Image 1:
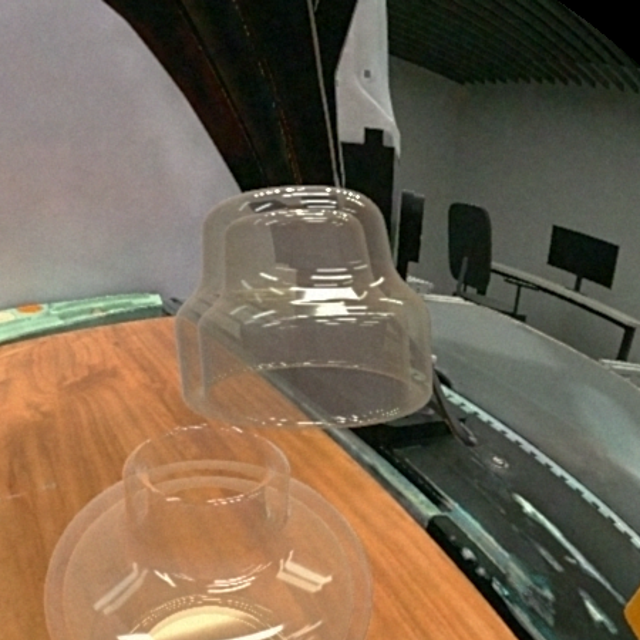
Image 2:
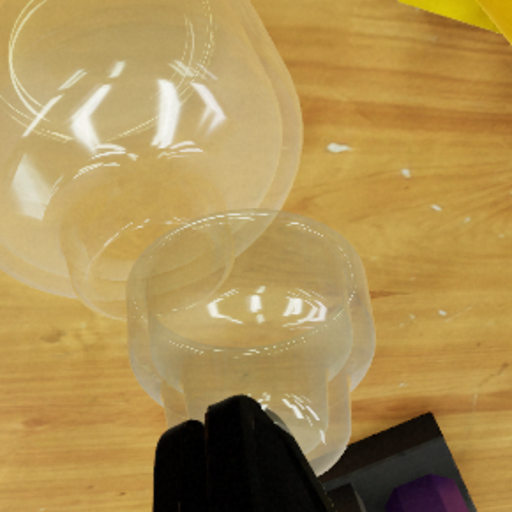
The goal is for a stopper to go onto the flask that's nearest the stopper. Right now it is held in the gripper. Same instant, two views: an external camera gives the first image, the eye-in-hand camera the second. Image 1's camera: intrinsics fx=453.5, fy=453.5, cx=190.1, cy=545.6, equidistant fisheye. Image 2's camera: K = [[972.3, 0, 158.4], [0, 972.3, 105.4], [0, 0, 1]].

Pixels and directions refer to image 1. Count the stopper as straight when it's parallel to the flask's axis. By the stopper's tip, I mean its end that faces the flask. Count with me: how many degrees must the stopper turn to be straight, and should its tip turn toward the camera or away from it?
8 degrees, away from the camera.

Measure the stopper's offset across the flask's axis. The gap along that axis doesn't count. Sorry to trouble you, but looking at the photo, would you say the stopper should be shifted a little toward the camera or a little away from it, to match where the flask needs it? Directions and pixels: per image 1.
away

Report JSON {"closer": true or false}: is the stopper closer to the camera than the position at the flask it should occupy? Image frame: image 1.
{"closer": true}

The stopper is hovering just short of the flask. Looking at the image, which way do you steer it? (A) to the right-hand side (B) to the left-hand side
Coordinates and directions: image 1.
B

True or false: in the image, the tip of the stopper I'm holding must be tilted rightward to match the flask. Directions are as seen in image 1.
False

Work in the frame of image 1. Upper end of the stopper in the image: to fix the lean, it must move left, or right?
right
